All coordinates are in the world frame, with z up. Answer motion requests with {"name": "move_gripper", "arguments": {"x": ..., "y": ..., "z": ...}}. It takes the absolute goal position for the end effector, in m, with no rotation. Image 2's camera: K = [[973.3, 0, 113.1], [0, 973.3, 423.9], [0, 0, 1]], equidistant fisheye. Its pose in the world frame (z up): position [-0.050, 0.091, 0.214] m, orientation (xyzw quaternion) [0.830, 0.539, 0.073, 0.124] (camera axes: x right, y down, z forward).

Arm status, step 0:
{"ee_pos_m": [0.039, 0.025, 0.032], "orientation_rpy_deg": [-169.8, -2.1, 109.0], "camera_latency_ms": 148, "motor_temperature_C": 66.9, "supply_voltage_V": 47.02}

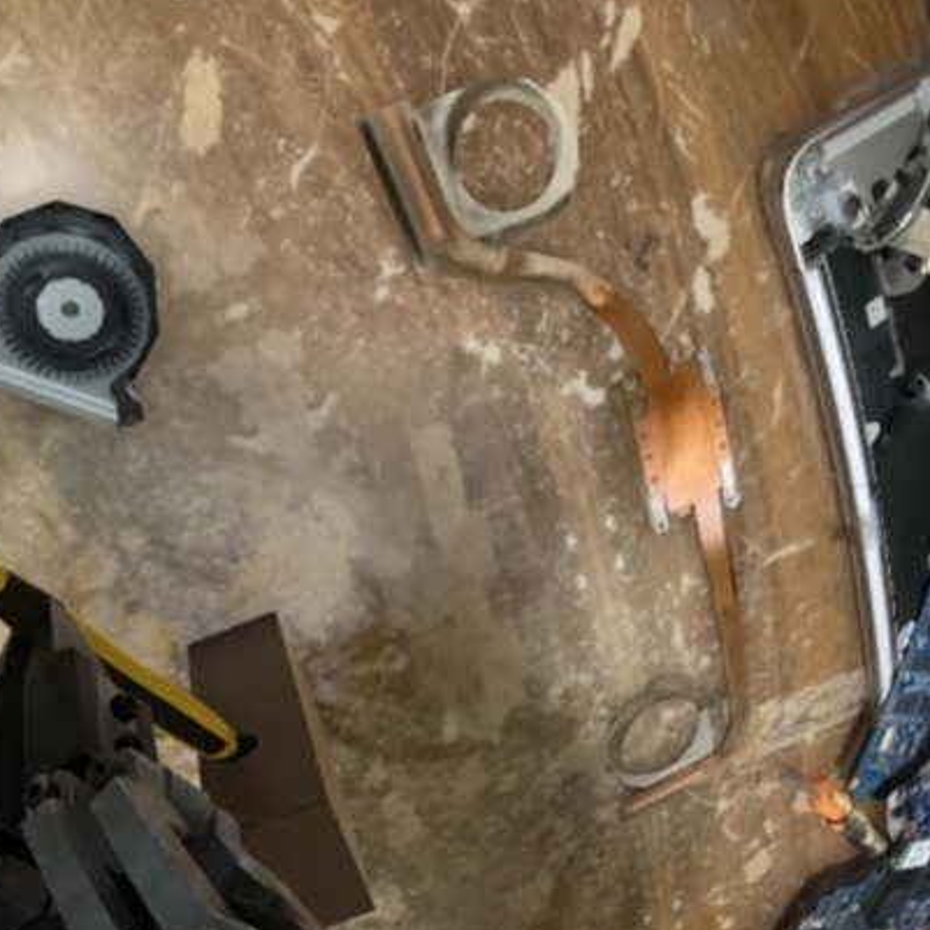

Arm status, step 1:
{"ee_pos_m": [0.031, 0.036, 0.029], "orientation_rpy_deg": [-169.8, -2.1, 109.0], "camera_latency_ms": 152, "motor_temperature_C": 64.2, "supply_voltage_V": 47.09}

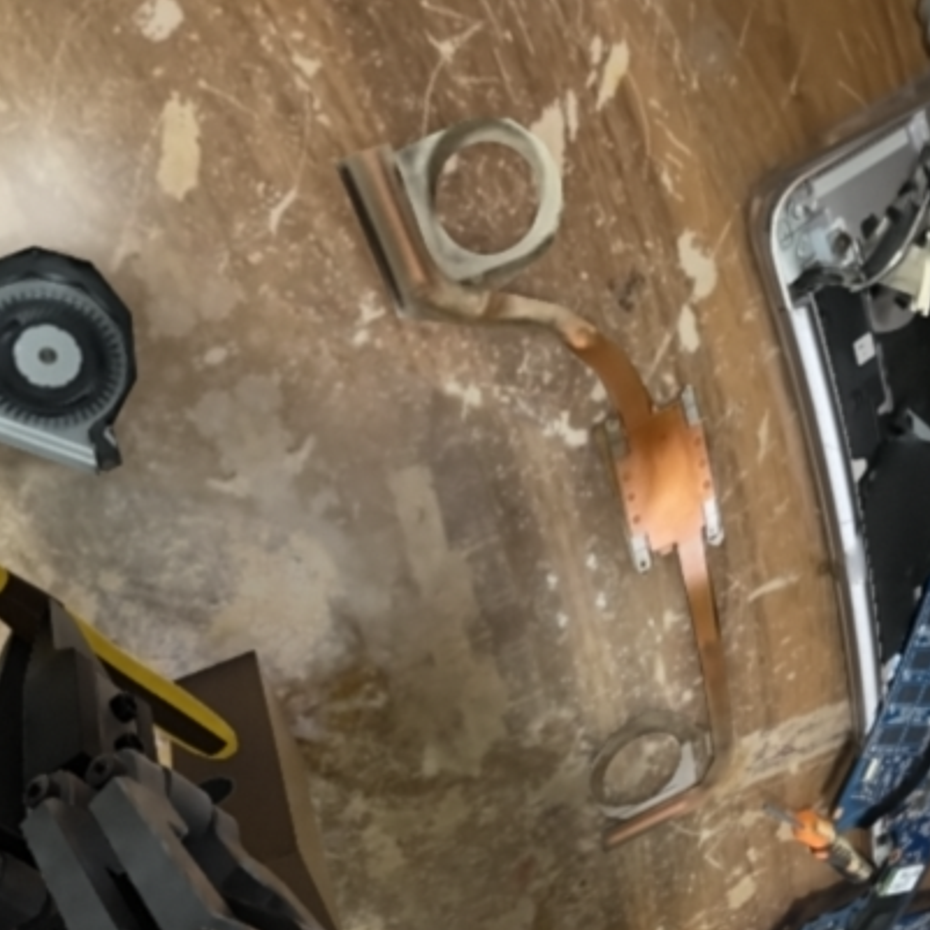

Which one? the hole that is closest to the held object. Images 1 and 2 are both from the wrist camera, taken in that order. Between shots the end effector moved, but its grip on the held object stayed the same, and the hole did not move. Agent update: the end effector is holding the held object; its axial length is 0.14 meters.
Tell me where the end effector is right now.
[0.031, 0.036, 0.029]
